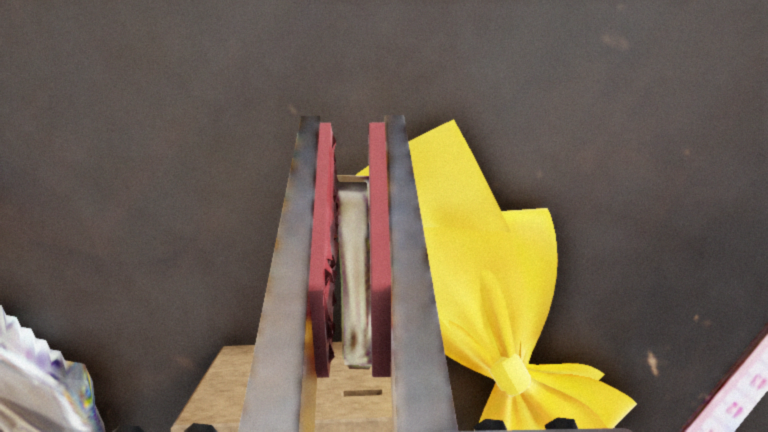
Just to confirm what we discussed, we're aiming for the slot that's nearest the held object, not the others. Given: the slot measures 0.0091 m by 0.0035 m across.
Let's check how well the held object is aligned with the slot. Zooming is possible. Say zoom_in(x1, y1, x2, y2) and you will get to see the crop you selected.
zoom_in(280, 200, 500, 420)
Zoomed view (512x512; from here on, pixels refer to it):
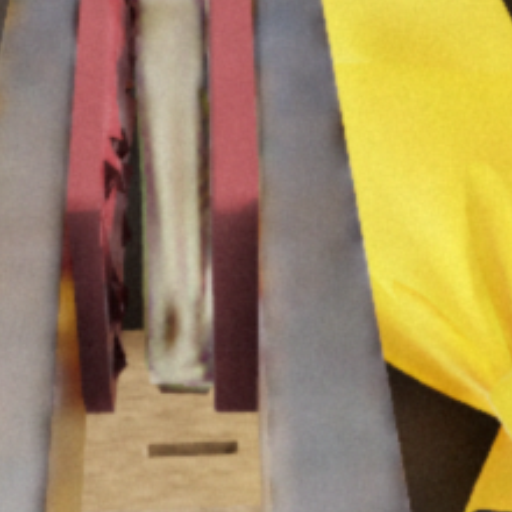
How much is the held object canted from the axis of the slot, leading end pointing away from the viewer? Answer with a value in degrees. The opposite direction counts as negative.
+18
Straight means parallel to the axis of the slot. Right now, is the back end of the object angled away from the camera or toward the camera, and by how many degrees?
Toward the camera, 18 degrees
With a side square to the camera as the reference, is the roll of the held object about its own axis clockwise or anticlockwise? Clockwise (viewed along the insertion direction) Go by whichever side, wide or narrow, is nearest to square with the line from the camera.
clockwise
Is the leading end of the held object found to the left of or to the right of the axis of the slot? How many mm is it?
0.3 mm left
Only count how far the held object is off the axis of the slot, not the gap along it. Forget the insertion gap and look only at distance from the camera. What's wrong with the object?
Too close to the camera.
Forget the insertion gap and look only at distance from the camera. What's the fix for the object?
Move it away from the camera.
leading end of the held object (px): (184, 391)
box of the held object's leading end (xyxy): [152, 386, 216, 396]
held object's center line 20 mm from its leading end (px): (178, 210)
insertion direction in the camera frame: [0.04, 0.99, 0.15]
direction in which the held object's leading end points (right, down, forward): [0.01, 0.89, 0.45]
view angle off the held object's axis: 53°
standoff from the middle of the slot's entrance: 6.3 mm
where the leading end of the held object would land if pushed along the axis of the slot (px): (187, 455)
